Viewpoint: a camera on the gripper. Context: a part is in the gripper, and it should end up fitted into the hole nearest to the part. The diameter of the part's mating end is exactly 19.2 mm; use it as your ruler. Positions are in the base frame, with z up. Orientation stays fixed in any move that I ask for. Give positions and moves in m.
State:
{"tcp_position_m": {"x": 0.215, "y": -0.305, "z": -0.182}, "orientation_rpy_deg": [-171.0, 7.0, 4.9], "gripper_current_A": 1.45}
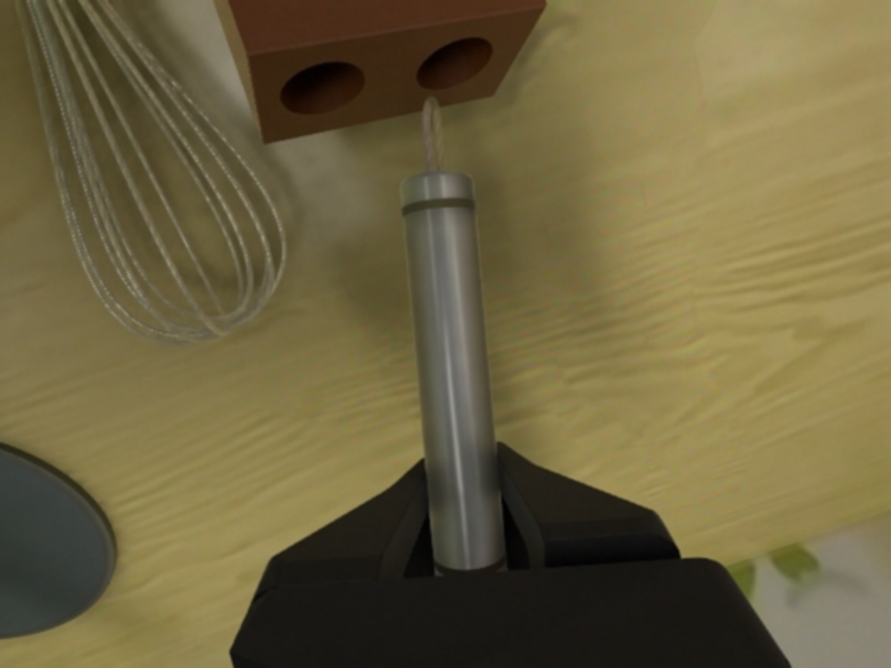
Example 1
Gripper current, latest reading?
1.45 A
